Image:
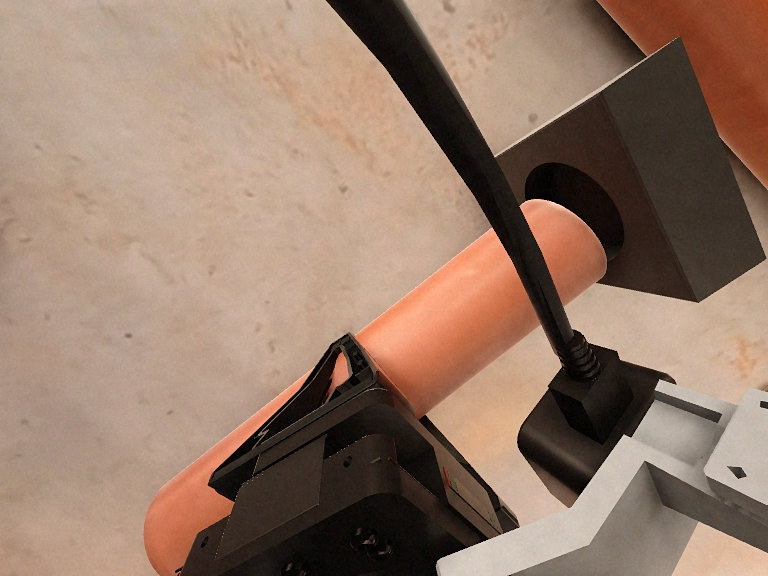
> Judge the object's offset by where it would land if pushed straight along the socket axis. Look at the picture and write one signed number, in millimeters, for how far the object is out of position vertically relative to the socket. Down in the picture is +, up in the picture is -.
+8.6 mm
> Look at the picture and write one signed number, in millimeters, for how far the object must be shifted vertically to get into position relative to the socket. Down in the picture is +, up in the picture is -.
-8.6 mm
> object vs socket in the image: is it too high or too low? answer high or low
low
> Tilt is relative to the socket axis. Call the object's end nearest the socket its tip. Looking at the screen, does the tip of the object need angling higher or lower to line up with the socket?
Lower
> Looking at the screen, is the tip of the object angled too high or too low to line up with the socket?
Too high
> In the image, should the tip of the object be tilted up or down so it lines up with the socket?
down
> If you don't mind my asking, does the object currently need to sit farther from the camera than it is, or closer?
closer
